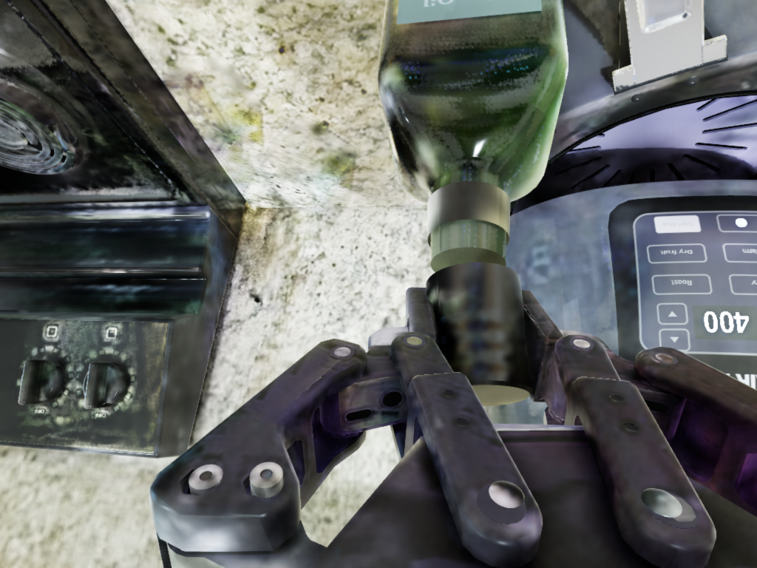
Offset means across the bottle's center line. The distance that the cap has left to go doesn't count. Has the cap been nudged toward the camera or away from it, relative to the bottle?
Toward it
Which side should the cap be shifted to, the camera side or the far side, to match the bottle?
The far side, 13.0 mm.
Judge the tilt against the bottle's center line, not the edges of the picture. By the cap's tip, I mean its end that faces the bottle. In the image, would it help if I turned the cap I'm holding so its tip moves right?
Yes
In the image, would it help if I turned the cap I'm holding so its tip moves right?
Yes
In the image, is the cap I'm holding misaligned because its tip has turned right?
No
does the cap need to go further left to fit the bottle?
yes
